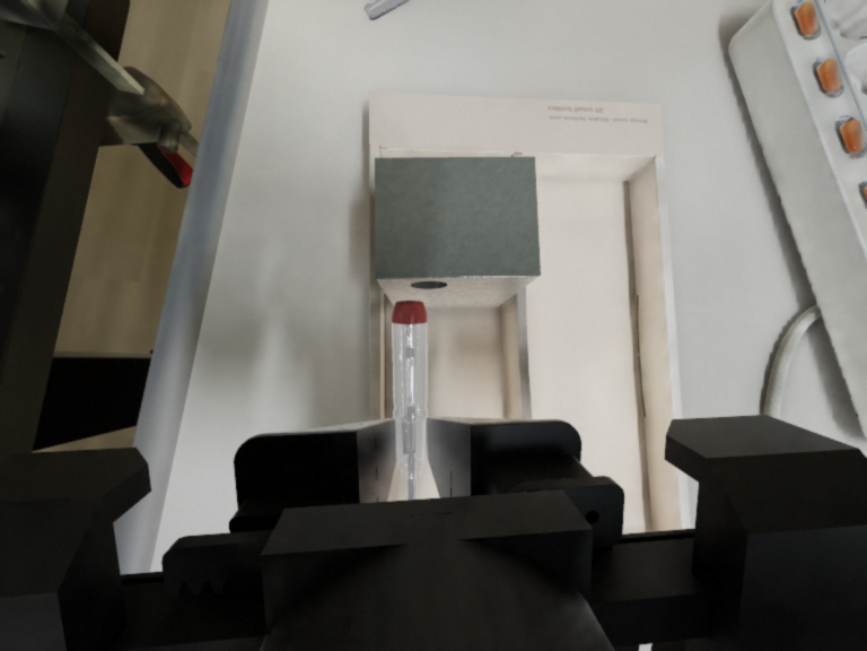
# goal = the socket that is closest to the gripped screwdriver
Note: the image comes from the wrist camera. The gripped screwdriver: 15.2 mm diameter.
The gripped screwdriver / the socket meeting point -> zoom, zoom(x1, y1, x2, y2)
zoom(350, 250, 550, 450)
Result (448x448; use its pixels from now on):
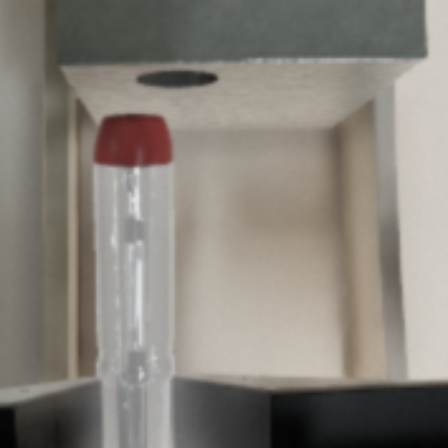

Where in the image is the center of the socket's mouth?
[177, 79]

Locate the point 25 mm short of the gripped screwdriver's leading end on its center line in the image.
[134, 245]

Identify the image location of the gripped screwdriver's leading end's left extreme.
[99, 115]

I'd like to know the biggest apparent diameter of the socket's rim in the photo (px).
83

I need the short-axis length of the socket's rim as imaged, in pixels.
17

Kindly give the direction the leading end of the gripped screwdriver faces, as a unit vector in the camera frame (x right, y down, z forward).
[0.00, -0.99, -0.14]

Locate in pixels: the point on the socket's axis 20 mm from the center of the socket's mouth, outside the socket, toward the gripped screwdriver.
[178, 180]

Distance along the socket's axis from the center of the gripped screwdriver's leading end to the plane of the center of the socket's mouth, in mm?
8.0 mm

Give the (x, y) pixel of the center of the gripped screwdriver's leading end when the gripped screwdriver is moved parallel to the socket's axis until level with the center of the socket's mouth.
[132, 73]

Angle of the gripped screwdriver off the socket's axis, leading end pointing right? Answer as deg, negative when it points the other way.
0

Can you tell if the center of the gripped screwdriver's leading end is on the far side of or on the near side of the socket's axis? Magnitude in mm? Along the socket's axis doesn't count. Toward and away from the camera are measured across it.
Hard to tell from this view: somewhere between 12.0 mm to the near side and 2.0 mm to the near side. A closer look or another angle would help.

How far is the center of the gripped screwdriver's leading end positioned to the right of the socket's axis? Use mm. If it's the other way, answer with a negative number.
-8.6

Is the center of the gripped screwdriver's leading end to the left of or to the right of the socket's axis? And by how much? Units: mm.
8.6 mm left

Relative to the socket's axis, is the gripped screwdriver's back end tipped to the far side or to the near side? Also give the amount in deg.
13 degrees to the far side

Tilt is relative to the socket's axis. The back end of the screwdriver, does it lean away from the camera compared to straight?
Yes
